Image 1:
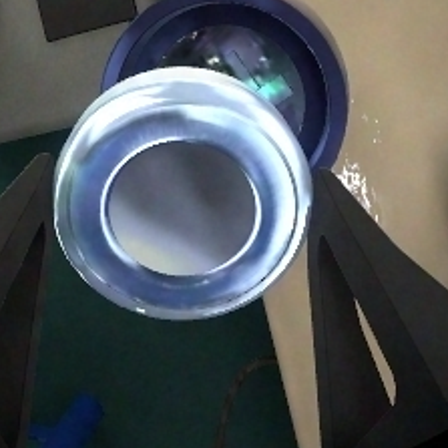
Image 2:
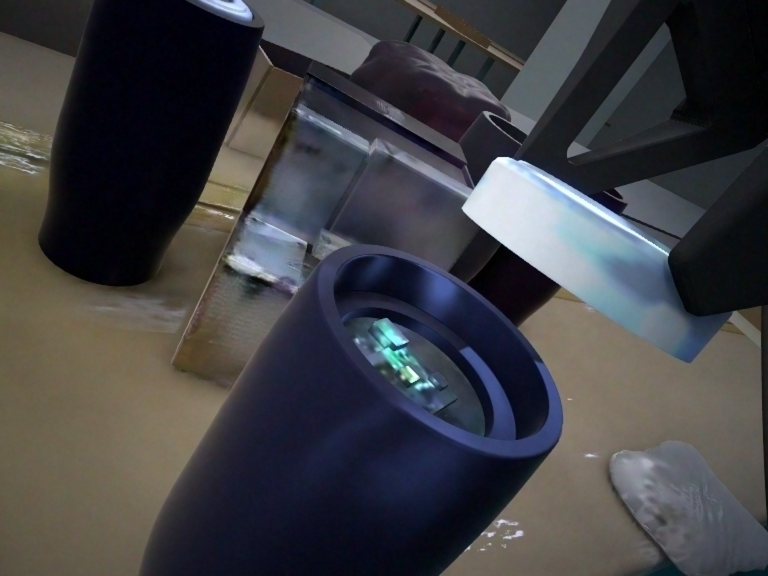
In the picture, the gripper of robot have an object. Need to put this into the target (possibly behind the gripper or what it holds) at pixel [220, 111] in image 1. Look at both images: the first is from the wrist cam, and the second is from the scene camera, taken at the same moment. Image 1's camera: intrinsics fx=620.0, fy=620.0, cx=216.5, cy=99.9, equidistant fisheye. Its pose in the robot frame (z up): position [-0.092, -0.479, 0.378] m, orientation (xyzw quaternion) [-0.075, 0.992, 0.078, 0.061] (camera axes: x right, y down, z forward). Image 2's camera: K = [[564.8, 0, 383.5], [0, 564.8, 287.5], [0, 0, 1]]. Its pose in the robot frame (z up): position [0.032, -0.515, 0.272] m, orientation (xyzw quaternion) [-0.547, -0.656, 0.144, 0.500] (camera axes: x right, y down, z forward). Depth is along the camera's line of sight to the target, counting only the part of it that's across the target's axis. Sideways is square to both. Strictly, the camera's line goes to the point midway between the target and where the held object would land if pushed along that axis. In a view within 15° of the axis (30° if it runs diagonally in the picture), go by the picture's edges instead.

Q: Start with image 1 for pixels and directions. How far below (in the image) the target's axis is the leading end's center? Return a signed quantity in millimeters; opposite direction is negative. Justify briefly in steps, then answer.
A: Leading end at [181, 187], target at [220, 111]
Gap along the axis ≈ 28.9 mm
Pushed straight in, it lands at [200, 159]
Its miss has a component of 49.0 px toward the bottom of the picture
Scale that way ≈ 3.43 px/mm
Offset = 49.0 / 3.43 = 14.3 mm
=> +14.3

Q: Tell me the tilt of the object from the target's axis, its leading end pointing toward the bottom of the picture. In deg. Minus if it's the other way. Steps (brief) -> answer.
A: Leading end at [181, 187]
10 mm back along its center line: [182, 204]
If it were straight, that would be at [173, 200]
The difference has a component of 4.2 px toward the bottom of the picture
At about 4.15 px/mm, that's 4.2 / 4.15 = 1.0 mm
Its back end leans asin(1.0 / 10) = 6° that way, so its leading end points toward the top of the picture
=> -6

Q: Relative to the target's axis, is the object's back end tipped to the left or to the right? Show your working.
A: Leading end at [181, 187]
10 mm back along its center line: [182, 204]
If it were straight, that would be at [173, 200]
The difference has a component of 8.3 px to the right
At about 4.3 px/mm, that's 8.3 / 4.3 = 1.9 mm
Its back end leans asin(1.9 / 10) = 11° that way, so its leading end points to the left
=> right

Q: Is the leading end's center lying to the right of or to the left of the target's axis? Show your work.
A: Leading end at [181, 187], target at [220, 111]
Gap along the axis ≈ 28.9 mm
Pushed straight in, it lands at [200, 159]
Its miss has a component of 19.6 px to the left
Scale that way ≈ 3.47 px/mm
Offset = 19.6 / 3.47 = 5.6 mm
=> left
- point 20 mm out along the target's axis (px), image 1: [210, 124]
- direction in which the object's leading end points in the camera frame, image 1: [-0.06, -0.25, 0.97]
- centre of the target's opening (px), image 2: [445, 335]
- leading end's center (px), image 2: [570, 279]
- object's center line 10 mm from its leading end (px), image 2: [598, 243]
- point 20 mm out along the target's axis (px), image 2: [492, 275]
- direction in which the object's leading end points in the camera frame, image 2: [-0.53, 0.81, 0.26]
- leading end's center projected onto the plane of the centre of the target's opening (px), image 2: [496, 363]
